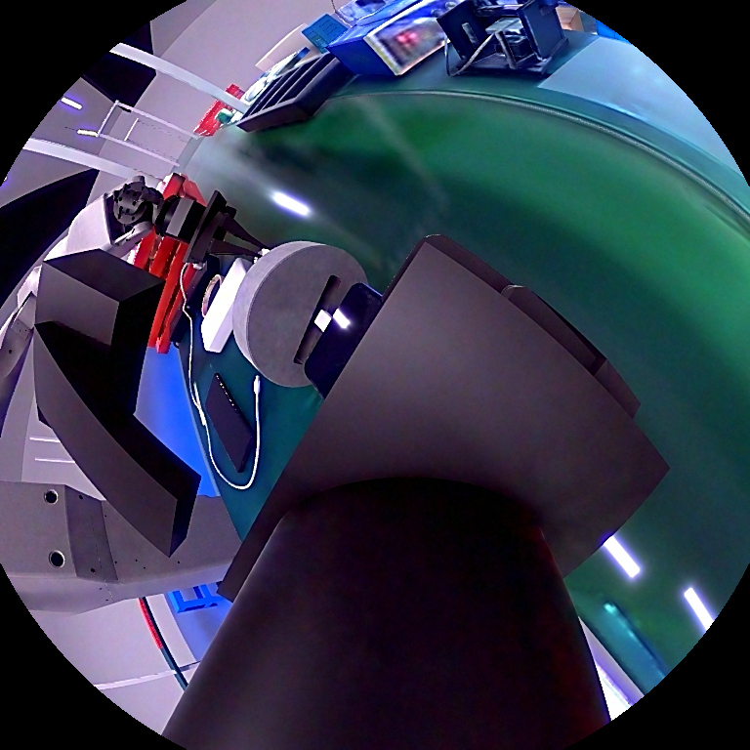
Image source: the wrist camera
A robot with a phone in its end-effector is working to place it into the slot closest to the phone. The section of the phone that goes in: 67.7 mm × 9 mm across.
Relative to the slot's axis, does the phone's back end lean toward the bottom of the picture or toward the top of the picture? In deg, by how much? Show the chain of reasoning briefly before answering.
Leading end at (320, 316)
30 mm back along its center line: (340, 337)
If it were straight, that would be at (346, 330)
The difference has a component of 8.7 px toward the bottom of the picture
At about 1.54 px/mm, that's 8.7 / 1.54 = 5.6 mm
Its back end leans asin(5.6 / 30) = 11° that way, so its leading end points toward the top of the picture
Answer: 11° down

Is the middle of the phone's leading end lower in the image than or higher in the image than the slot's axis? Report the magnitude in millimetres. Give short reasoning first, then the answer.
Leading end at (320, 316), slot at (316, 320)
Gap along the axis ≈ 2.4 mm
Pushed straight in, it lands at (318, 315)
Its miss has a component of 5.4 px toward the top of the picture
Scale that way ≈ 1.38 px/mm
Offset = 5.4 / 1.38 = 3.9 mm
Answer: 3.9 mm higher

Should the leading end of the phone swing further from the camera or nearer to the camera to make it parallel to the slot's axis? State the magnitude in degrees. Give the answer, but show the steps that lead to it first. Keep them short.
If it were straight, the phone would be seen about 41° from end-on
It's seen about 39° from end-on
Its back end leans 41 - 39 = 2° nearer to the camera, so its leading end points further from the camera
Answer: 2° nearer

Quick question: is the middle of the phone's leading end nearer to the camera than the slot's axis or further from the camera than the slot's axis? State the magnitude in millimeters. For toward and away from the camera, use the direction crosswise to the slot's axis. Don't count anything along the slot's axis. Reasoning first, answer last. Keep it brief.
Leading end at (320, 316), slot at (316, 320)
Gap along the axis ≈ 2.4 mm
Pushed straight in, it lands at (318, 315)
Its miss has a component of 1.0 px nearer to the camera
Scale that way ≈ 1.04 px/mm
Offset = 1.0 / 1.04 = 1.0 mm
Answer: 1.0 mm nearer

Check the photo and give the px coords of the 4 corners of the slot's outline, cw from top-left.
(331, 273), (341, 279), (303, 365), (292, 362)

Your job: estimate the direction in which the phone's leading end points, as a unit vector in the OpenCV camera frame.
[-0.58, -0.59, 0.57]

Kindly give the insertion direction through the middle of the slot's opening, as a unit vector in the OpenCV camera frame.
[-0.70, -0.44, 0.56]

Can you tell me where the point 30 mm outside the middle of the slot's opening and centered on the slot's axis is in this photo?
(342, 335)

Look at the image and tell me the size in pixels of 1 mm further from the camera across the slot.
1.0
